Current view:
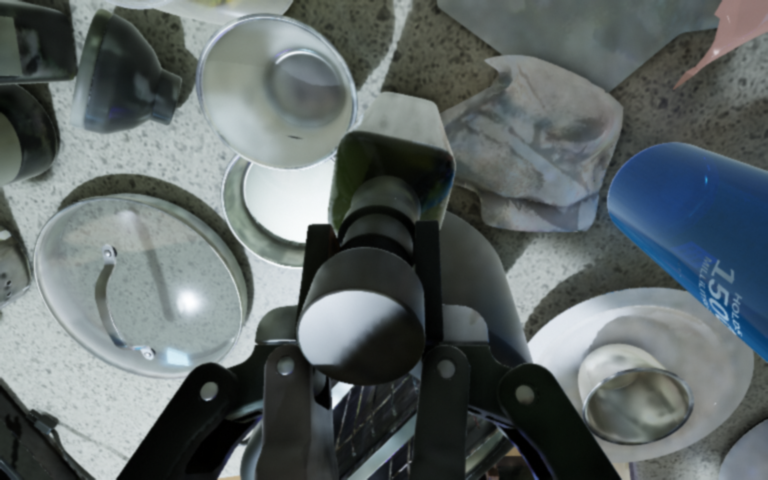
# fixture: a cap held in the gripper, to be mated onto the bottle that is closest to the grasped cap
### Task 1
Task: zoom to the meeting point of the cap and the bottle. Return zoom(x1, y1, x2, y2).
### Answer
zoom(230, 190, 430, 390)
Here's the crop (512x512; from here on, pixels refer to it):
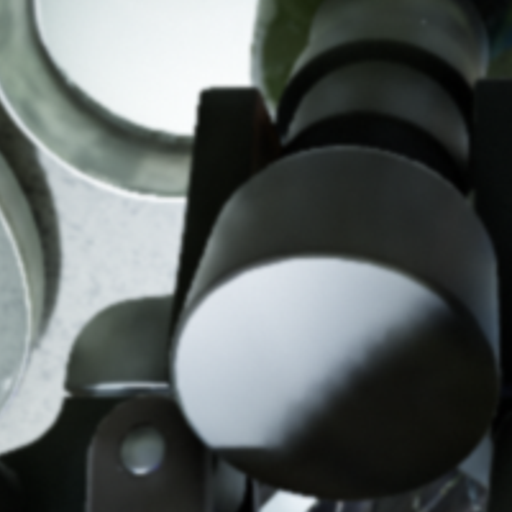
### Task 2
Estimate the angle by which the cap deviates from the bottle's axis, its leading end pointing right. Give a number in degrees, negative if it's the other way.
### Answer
-1
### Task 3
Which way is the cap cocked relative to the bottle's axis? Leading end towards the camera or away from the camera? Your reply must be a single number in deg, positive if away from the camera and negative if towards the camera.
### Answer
-4
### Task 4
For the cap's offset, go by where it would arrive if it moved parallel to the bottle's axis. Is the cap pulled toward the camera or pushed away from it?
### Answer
pulled
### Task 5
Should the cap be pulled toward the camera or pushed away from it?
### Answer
pushed
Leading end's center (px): (353, 263)
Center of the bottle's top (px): (366, 202)
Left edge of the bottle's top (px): (268, 182)
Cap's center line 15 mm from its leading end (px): (337, 358)
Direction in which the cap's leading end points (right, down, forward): [0.07, -0.49, 0.87]
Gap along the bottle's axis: 20 mm
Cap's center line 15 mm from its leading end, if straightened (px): (335, 348)
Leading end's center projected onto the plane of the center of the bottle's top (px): (371, 178)
